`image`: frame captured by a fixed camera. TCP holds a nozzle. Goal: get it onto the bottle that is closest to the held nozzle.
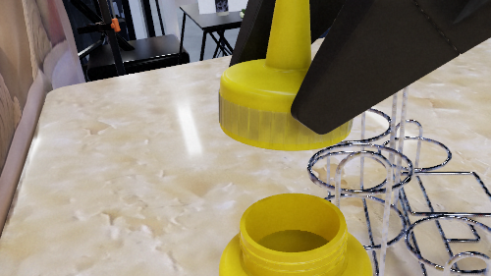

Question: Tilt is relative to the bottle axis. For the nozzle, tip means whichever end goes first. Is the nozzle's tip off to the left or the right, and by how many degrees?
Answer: The left, 6°

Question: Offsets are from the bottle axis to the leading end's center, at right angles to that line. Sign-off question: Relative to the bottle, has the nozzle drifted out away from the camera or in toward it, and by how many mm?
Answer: Out away from the camera, 18 mm

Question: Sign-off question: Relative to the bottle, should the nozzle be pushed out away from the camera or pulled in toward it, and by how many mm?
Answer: In toward the camera, 18 mm

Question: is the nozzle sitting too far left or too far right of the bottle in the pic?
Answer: too far left

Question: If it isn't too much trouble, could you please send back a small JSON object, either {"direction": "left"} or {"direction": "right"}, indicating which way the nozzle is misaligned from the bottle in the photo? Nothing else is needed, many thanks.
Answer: {"direction": "left"}

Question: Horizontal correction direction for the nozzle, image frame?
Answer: right

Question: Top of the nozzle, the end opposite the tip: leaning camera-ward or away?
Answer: Away

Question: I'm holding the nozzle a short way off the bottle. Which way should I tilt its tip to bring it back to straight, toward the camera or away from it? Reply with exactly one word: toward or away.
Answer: away
